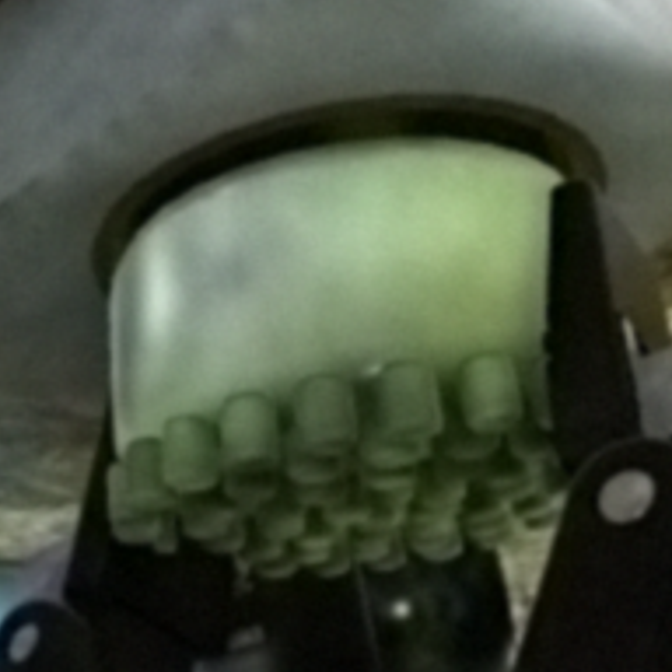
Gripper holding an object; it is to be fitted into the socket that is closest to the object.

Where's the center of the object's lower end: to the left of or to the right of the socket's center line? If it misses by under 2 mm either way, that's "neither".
neither

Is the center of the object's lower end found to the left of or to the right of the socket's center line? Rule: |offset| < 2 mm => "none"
none

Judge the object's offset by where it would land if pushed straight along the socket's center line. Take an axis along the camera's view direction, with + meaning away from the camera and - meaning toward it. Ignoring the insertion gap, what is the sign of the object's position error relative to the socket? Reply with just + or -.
-

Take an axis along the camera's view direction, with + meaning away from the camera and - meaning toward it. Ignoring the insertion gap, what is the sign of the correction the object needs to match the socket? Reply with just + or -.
+

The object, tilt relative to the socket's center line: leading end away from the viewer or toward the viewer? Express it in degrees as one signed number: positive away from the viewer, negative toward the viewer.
0

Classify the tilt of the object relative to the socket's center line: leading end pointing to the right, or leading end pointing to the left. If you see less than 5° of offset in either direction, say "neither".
neither

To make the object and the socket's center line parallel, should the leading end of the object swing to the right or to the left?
left

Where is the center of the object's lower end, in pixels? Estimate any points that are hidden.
(353, 258)

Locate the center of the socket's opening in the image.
(355, 250)

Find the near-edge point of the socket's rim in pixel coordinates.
(329, 118)

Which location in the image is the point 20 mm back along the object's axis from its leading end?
(378, 401)

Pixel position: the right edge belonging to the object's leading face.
(578, 215)

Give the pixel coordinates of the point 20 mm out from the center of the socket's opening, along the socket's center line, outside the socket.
(384, 389)

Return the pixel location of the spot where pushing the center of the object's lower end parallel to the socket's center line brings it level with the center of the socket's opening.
(350, 241)
